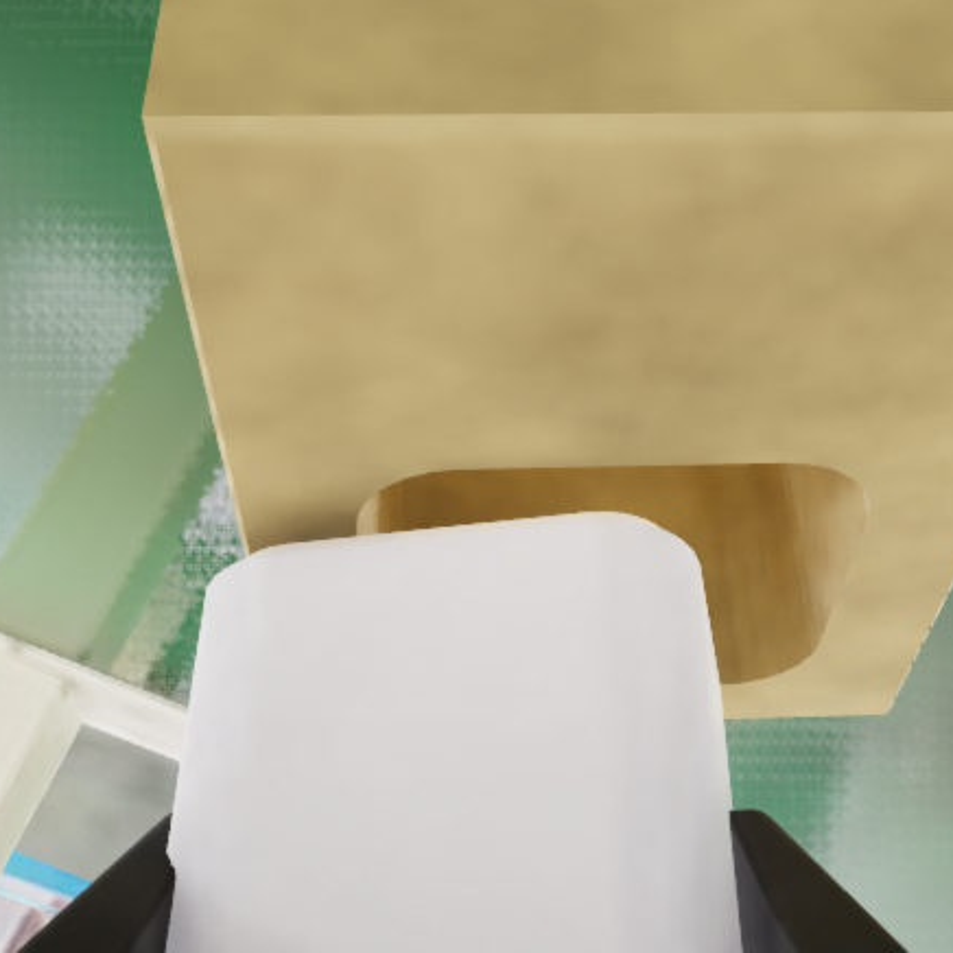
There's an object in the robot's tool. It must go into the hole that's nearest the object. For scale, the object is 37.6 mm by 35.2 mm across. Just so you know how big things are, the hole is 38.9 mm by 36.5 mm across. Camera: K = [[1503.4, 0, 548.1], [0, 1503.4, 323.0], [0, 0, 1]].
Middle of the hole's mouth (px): [605, 590]
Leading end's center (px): [477, 632]
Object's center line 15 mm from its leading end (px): [474, 811]
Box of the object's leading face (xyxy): [189, 490, 719, 743]
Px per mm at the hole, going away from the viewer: 6.0
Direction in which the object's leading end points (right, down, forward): [-0.02, -0.76, 0.65]
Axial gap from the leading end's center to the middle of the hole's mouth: 2.1 mm
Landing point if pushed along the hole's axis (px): [476, 608]
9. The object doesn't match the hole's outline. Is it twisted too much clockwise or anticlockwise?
anticlockwise
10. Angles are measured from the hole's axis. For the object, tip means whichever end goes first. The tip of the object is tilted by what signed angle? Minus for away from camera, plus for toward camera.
-2.2°
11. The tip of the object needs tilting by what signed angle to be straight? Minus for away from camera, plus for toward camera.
+2.2°
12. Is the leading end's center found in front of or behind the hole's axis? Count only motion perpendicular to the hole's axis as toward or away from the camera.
Behind
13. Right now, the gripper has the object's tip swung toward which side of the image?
Right
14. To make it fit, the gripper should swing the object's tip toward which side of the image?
Left
